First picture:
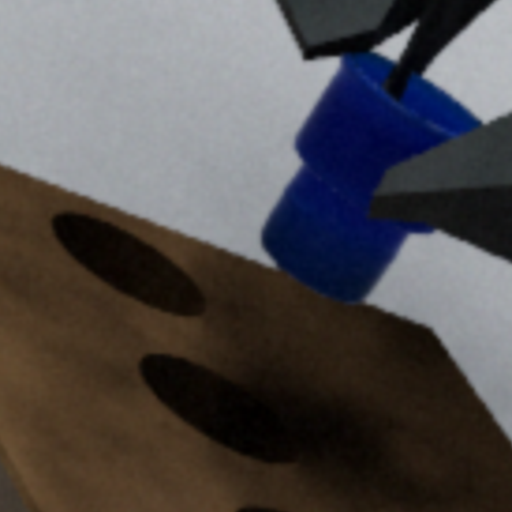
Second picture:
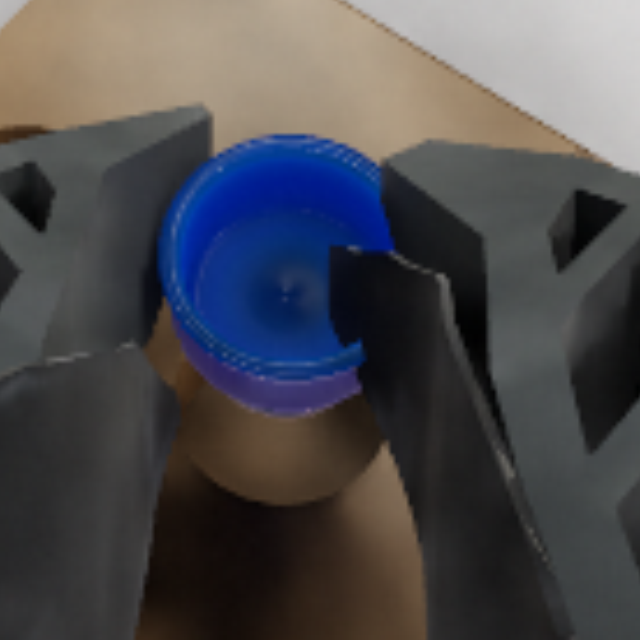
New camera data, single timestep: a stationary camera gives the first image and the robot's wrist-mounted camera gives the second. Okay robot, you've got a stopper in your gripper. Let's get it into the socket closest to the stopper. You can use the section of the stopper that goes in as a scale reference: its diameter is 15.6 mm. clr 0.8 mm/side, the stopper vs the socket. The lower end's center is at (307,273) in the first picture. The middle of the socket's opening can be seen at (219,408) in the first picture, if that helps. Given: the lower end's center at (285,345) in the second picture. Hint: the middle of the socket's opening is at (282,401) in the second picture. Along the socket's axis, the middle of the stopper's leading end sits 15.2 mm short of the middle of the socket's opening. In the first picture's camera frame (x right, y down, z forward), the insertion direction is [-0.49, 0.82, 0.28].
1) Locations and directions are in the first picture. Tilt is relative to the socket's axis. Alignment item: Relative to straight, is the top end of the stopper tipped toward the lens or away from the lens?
The top end is tipped 3° away from the lens.
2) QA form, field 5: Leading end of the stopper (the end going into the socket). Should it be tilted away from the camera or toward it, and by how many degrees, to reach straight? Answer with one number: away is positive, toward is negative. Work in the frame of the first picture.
3°
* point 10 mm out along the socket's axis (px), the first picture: (273,320)
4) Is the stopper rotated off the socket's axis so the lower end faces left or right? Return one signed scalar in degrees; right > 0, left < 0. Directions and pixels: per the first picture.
-1
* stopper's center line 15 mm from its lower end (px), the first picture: (394,139)
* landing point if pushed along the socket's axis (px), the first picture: (225,408)
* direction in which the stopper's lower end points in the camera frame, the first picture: [-0.52, 0.82, 0.23]
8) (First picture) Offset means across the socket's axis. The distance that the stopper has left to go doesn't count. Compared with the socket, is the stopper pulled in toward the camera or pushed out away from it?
Pushed out
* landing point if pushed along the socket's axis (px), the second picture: (281,413)
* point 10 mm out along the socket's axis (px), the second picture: (285,358)
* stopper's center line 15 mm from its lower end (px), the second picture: (290,277)
